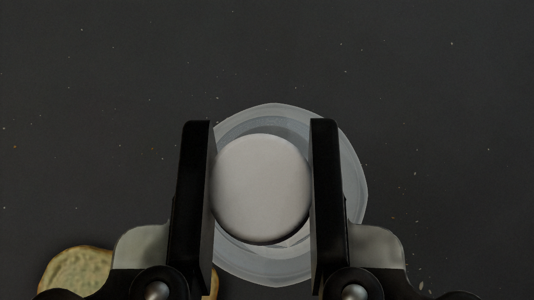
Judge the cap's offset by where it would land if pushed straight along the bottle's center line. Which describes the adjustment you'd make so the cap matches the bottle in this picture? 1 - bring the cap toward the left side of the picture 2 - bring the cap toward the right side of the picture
2

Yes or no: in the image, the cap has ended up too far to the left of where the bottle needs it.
Yes

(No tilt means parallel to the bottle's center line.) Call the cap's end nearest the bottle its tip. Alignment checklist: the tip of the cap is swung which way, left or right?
right

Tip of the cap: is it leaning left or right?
Right.

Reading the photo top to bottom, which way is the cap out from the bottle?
Toward the top

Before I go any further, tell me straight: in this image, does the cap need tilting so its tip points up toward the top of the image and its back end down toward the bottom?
Yes
